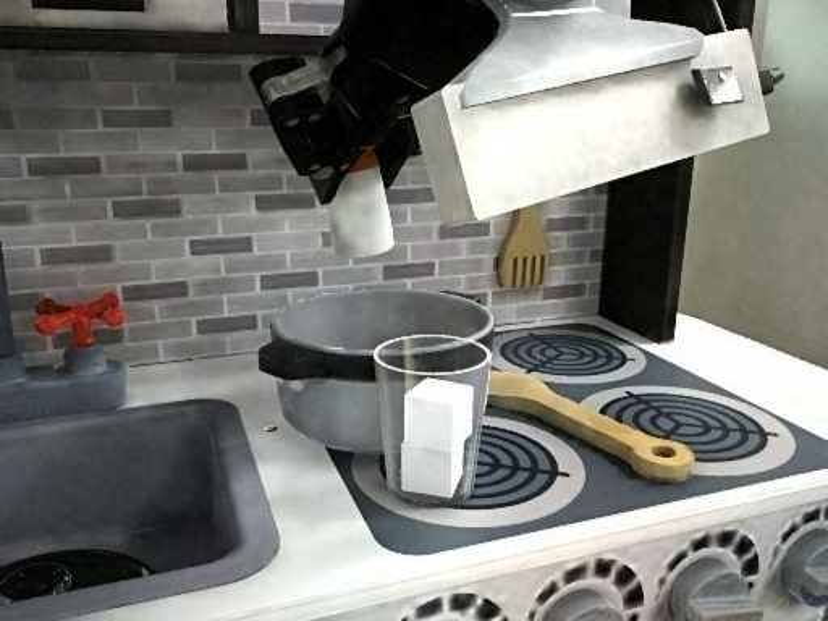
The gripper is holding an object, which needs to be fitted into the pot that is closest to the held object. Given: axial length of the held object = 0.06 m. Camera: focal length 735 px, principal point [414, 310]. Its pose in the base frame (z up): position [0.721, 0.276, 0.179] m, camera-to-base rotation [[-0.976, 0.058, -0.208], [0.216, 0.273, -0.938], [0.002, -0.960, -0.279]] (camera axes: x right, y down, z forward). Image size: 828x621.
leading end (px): [364, 249]
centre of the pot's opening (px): [382, 315]
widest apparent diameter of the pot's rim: 210 px
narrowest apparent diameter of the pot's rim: 60 px
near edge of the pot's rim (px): [384, 349]
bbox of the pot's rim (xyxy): [277, 289, 487, 349]
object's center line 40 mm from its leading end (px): [353, 178]
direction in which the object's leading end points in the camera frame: [0.12, 0.93, 0.35]
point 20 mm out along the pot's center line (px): [382, 280]
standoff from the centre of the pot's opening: 36.5 mm
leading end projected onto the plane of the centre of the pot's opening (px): [365, 312]
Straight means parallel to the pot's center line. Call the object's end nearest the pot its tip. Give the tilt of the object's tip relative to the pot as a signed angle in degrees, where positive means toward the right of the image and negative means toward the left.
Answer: +7°
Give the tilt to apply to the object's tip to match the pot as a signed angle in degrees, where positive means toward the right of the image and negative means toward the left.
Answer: -7°
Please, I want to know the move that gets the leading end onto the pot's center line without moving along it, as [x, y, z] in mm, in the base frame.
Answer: [-8.9, 7.4, 0.0]
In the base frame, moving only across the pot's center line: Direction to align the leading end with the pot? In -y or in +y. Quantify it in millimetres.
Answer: Unclear from this view: probably between 2.0 mm +y and 14.0 mm +y. A closer look or another angle would help.
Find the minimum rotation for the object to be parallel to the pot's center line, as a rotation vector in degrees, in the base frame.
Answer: [3, -8, 0]
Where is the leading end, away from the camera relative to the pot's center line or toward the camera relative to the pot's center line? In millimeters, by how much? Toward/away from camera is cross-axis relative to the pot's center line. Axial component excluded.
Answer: Hard to tell from this view: somewhere between 4.0 mm toward and 10.0 mm away. A closer look or another angle would help.
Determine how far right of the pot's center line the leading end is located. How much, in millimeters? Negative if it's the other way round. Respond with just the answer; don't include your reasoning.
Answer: -10.0
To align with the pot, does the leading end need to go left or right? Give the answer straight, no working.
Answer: right
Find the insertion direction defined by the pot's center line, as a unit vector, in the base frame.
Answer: [0.00, 0.00, -1.00]
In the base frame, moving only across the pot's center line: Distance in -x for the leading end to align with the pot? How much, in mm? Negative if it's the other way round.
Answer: 8.9
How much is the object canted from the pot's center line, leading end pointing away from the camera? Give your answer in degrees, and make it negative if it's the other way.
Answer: 4
